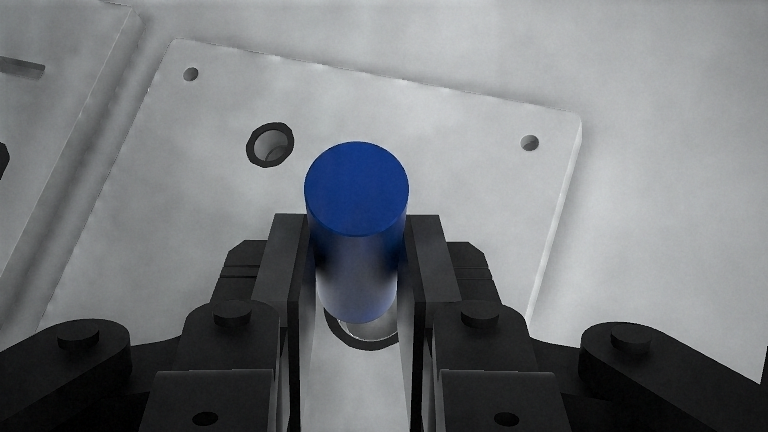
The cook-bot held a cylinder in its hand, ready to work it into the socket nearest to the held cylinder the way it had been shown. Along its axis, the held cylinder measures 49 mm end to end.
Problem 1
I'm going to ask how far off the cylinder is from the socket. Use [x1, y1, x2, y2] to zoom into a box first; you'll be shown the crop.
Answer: [160, 110, 450, 400]
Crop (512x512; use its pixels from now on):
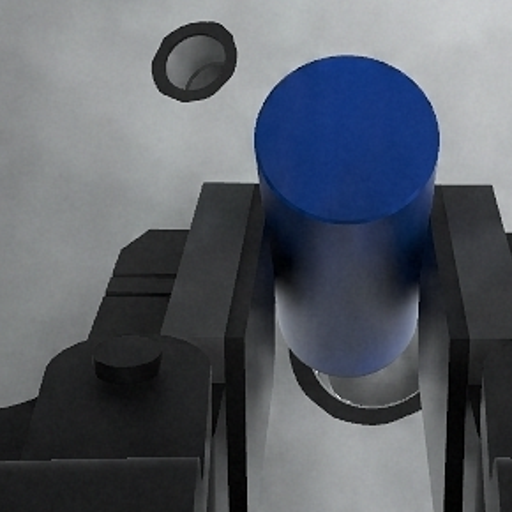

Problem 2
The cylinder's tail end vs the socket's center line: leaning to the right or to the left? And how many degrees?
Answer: 13 degrees right

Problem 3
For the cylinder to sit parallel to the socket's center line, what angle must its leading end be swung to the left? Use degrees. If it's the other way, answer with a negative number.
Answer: -13

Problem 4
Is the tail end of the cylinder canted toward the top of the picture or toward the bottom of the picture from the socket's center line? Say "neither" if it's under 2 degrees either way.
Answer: neither

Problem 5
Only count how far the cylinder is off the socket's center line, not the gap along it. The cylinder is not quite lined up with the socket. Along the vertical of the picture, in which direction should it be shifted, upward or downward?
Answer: Upward

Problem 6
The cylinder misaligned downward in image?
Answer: Yes
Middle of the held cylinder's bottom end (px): (348, 311)
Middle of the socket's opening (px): (376, 340)
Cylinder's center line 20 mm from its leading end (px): (347, 251)
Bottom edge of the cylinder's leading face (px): (347, 379)
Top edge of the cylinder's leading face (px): (348, 245)
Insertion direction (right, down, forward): [0.21, 0.39, 0.90]
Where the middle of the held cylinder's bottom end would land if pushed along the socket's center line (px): (380, 355)
